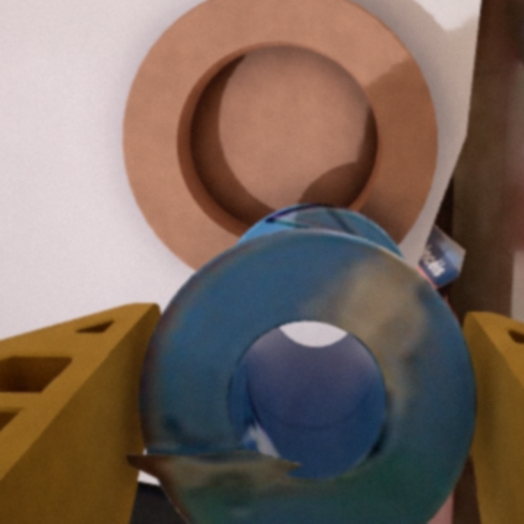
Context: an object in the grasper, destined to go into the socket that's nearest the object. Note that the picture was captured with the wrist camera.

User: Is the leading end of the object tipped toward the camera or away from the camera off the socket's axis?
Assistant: away
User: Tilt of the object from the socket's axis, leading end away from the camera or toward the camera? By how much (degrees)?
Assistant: away, 9°
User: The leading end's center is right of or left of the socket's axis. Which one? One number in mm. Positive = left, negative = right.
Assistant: -20.3
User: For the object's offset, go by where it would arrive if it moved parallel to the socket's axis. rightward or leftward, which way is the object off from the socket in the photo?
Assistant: rightward
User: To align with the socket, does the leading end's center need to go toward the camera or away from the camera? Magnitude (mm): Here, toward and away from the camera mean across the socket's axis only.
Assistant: toward, 38.4 mm
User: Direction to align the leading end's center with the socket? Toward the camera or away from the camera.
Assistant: toward
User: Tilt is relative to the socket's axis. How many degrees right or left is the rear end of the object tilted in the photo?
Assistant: 2° left.
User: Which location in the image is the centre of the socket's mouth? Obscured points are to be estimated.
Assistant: [279, 146]
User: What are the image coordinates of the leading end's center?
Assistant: [316, 301]
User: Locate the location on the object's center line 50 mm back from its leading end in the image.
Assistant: [309, 379]
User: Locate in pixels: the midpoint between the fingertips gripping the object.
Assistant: [313, 323]
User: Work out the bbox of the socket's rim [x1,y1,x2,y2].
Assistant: [176, 41, 382, 246]
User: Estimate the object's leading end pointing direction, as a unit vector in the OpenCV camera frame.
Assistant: [0.01, 0.04, 1.00]
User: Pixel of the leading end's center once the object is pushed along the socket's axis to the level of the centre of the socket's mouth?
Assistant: [317, 283]
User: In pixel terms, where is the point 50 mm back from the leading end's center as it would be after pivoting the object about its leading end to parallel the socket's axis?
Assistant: [308, 426]
